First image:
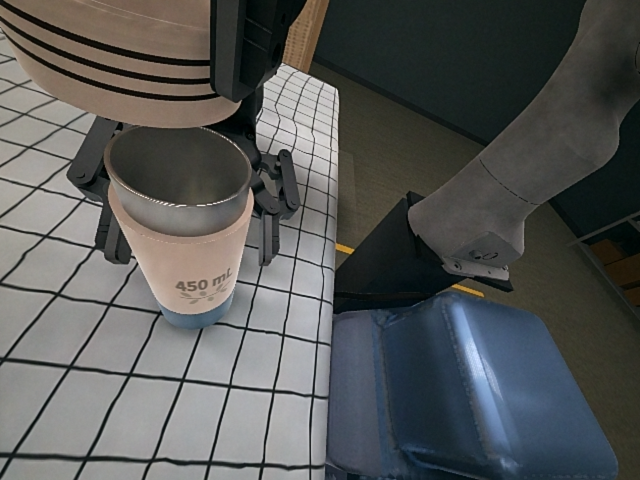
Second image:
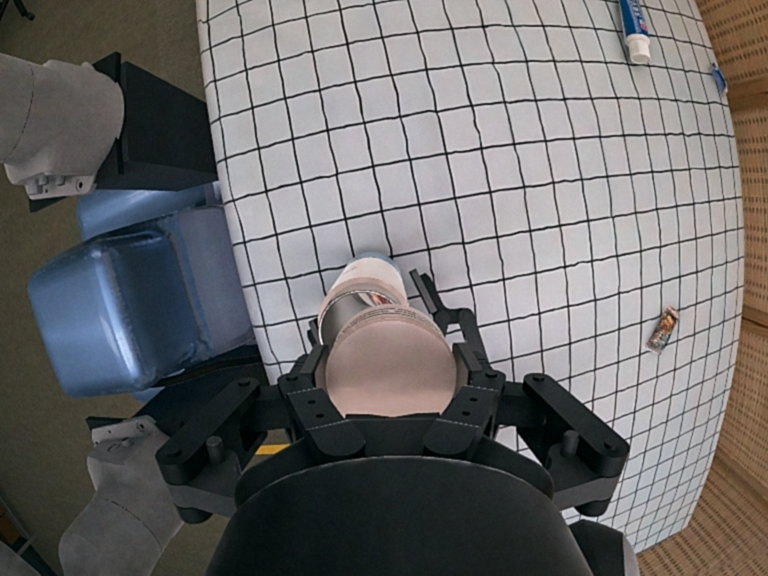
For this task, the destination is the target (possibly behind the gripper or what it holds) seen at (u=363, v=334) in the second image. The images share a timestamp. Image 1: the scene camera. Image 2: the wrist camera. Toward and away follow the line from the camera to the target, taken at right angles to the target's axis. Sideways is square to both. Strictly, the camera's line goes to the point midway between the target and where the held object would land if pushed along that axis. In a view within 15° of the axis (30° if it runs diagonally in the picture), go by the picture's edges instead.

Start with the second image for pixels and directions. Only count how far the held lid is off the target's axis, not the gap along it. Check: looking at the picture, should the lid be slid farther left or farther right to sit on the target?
Farther left
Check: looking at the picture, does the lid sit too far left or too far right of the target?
Too far right
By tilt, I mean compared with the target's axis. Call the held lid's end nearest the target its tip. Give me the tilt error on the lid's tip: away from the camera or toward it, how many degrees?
Away from the camera, 3°
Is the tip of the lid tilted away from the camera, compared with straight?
Yes
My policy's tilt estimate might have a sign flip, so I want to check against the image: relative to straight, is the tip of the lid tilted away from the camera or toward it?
The tip is tilted away from the camera.
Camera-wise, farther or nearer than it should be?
Farther
